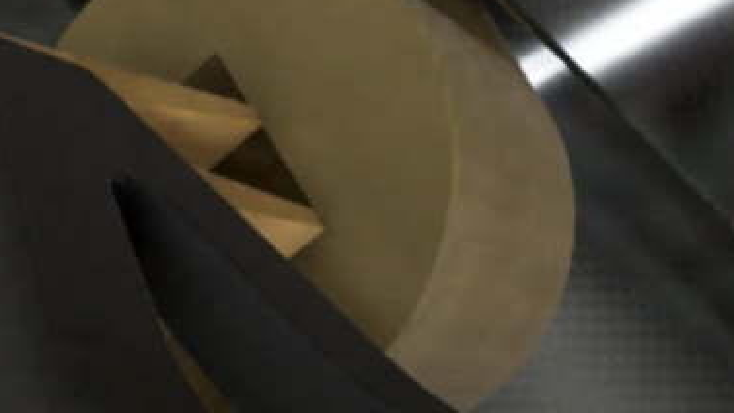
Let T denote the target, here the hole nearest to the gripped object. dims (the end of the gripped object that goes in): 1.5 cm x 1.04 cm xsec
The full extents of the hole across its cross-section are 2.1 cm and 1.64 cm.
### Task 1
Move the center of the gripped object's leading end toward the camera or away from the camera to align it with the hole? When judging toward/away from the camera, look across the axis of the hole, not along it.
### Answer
away
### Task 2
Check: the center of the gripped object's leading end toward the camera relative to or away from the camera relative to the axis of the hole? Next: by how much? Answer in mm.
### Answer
toward, 6.3 mm
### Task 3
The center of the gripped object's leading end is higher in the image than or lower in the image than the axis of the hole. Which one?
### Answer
lower
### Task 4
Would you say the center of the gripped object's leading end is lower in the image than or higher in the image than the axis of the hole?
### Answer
lower
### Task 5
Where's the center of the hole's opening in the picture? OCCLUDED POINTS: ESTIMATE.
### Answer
(205, 179)
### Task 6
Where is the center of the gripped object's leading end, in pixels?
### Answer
(249, 197)
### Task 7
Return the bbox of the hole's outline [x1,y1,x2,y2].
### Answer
[107, 51, 316, 310]
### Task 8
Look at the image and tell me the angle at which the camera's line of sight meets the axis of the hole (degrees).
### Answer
34°
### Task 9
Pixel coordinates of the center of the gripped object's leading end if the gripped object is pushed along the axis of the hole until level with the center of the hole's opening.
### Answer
(255, 199)
